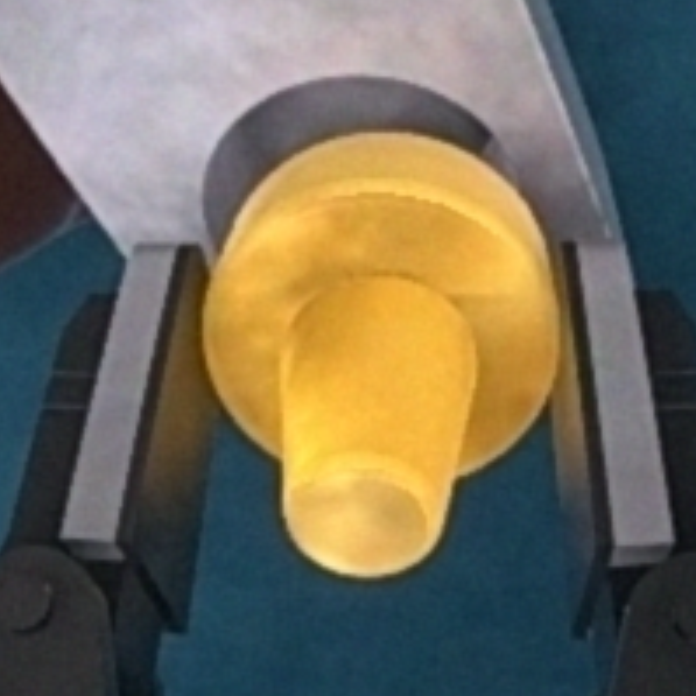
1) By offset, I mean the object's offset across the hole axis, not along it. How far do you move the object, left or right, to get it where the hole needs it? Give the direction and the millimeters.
3.6 mm left
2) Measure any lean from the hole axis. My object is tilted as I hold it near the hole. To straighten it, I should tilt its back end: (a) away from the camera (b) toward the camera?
a
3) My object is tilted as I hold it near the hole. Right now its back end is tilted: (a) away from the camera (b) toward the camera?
b
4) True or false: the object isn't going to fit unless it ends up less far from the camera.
True
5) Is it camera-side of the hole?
No.
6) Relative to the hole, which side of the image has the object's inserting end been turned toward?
Right
